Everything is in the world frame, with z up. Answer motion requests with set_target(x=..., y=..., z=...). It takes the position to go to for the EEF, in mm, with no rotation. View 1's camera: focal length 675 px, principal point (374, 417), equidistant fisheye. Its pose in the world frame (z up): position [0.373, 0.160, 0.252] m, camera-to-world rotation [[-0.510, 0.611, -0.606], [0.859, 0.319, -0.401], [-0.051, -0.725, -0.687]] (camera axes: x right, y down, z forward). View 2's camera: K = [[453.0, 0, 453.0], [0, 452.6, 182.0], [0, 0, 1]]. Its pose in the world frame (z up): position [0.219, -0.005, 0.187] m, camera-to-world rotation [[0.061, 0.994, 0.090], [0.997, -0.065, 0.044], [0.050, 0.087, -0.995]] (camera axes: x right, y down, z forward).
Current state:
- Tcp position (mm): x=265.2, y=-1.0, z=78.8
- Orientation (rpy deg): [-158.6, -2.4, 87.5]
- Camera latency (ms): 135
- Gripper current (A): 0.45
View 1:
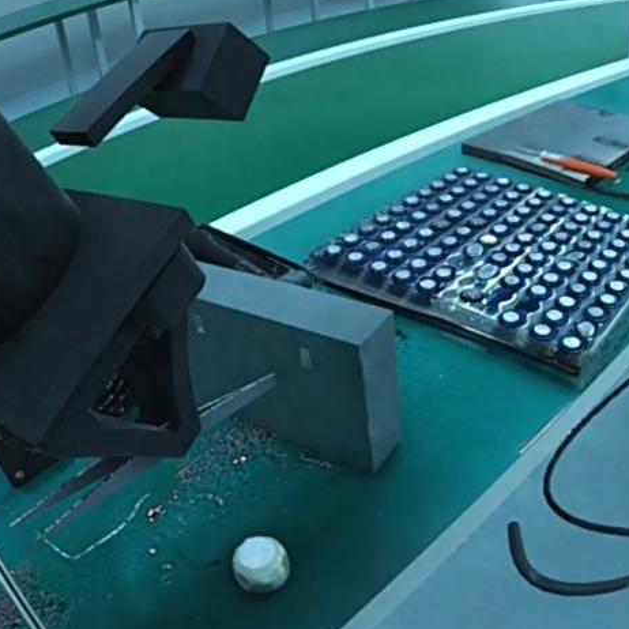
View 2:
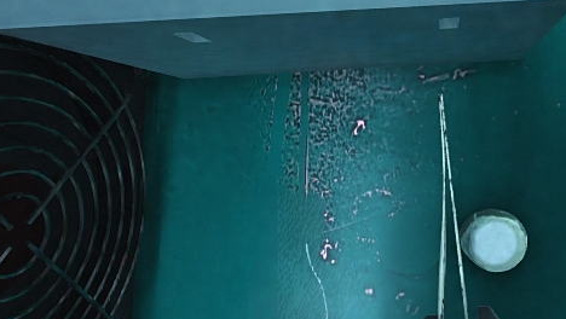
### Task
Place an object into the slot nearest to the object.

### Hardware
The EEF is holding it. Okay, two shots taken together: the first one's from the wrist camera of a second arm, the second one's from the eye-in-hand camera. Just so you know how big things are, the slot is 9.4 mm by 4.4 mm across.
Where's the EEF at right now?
x=265.2, y=-1.0, z=78.8
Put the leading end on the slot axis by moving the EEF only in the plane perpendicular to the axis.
set_target(x=265.2, y=2.4, z=78.6)
